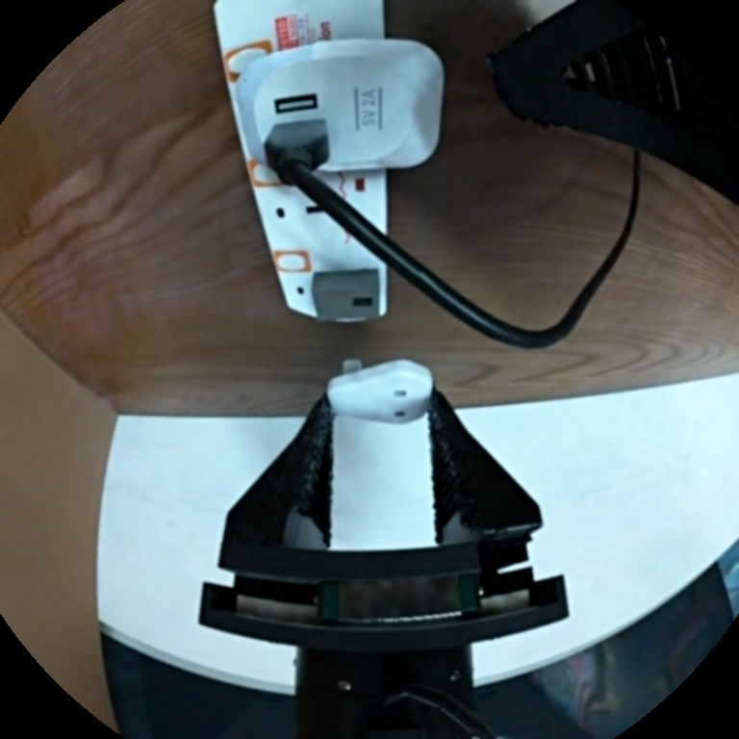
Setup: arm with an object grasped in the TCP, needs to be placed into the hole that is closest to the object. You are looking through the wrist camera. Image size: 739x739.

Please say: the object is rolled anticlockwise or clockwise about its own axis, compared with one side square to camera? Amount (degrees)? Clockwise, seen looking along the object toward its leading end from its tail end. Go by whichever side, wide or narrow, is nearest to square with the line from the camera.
8.1° anticlockwise
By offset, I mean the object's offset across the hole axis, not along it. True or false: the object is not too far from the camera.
False
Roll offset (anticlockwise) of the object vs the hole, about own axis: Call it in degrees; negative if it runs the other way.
2.8
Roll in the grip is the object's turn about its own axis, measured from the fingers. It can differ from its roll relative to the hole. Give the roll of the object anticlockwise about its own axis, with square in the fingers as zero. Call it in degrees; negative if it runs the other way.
1.7
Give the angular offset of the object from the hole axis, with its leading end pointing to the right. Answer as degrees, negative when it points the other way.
2.1
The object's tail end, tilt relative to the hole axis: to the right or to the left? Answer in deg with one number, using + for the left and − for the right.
2.1
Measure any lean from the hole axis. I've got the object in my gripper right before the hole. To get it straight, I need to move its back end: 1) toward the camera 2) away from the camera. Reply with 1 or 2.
2
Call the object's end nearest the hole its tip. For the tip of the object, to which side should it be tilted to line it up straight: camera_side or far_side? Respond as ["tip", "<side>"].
["tip", "camera_side"]
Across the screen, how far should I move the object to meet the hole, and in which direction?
5.5 mm to the right
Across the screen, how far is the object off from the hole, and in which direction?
5.5 mm to the left
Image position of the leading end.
(352, 360)
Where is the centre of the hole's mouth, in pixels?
(362, 302)
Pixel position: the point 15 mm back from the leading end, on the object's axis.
(351, 386)
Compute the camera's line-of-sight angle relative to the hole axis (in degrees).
44.8
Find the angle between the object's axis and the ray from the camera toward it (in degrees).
53.1
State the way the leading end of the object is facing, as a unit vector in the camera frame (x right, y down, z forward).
[0.00, -0.82, 0.58]
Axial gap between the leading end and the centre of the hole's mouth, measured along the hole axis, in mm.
33.8 mm
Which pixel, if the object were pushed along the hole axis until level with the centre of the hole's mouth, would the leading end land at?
(352, 311)
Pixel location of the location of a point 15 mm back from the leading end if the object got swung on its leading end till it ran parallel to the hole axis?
(352, 387)
